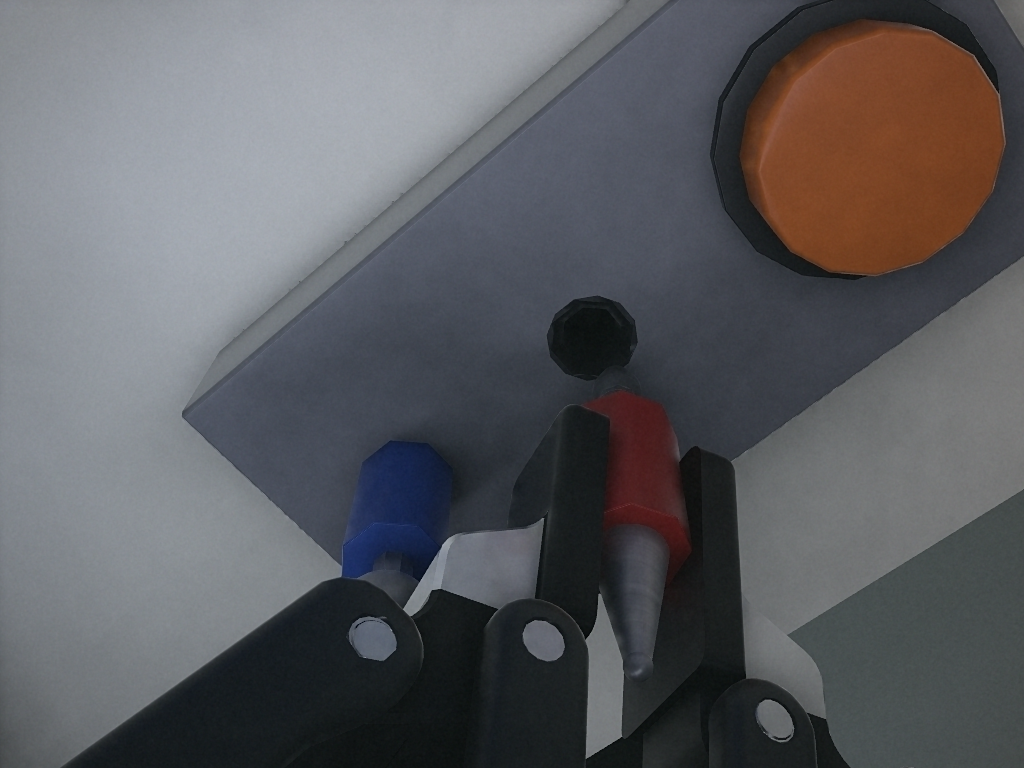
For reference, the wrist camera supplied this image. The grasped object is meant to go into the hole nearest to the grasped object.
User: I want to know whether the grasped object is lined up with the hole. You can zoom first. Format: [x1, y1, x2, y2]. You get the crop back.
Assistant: [500, 280, 760, 540]
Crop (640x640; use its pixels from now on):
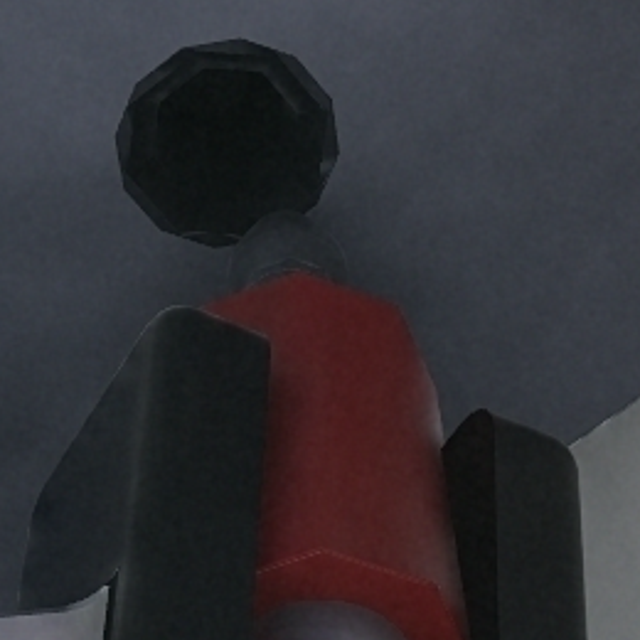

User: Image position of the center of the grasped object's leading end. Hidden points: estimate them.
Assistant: (284, 239)

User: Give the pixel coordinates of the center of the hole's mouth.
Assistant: (226, 144)

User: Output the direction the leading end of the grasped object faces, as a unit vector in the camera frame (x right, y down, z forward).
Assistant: [0.04, -0.52, 0.86]

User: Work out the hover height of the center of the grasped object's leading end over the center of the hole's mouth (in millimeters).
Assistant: 3

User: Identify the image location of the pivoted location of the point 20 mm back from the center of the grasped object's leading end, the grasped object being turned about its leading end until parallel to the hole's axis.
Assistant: (317, 368)

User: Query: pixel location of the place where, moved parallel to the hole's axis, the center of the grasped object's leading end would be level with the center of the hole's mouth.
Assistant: (280, 222)

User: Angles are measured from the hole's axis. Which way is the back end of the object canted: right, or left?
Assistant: It's canted left.

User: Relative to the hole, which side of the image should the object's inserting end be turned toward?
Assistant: Left

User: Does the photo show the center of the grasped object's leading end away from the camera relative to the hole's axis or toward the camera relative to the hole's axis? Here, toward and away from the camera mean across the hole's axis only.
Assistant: away

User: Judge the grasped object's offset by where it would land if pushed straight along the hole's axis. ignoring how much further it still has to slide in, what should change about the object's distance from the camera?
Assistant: make it closer

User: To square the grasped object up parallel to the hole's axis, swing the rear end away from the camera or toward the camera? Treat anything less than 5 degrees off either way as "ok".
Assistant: toward

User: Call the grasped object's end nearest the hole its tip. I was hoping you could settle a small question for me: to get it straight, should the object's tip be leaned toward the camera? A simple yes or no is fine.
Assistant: No

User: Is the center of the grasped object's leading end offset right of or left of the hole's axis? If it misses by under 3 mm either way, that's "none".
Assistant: none

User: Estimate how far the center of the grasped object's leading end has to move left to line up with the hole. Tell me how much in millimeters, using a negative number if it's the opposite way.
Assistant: 2
